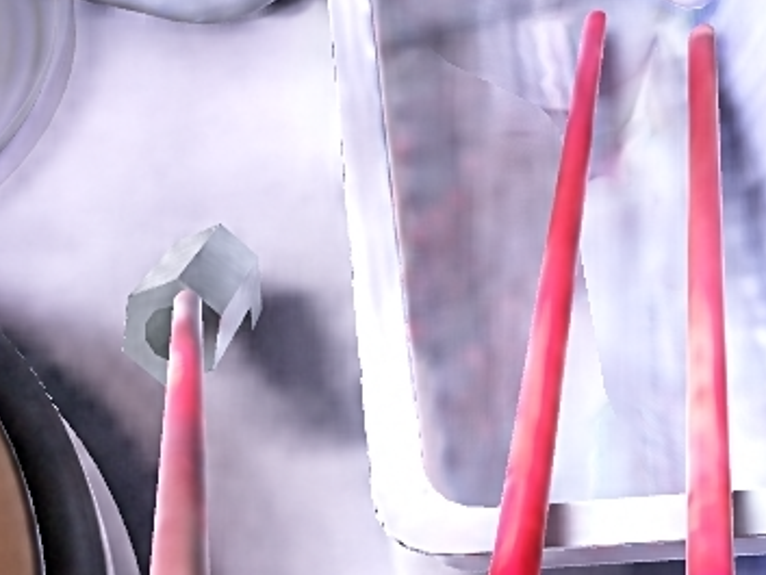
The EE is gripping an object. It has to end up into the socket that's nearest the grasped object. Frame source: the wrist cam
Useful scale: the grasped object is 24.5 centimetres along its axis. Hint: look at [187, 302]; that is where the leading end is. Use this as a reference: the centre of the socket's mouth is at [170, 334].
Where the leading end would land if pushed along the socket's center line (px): [190, 299]
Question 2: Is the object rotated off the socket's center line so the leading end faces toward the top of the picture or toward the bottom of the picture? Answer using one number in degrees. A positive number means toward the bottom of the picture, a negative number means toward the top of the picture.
-1
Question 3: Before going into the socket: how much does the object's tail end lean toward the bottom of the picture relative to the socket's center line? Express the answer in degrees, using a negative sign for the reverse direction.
1
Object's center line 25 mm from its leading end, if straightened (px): [161, 339]
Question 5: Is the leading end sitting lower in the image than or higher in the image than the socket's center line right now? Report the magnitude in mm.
Higher, 8.5 mm
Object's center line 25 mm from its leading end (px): [186, 342]
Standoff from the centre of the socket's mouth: 2.2 mm
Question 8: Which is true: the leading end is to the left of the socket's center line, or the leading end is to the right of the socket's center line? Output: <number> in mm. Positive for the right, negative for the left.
4.3
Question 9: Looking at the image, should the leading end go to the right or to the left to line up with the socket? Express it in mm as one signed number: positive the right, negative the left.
-4.3
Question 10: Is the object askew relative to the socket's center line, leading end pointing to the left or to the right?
Left
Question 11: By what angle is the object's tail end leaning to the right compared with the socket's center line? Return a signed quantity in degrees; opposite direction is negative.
12
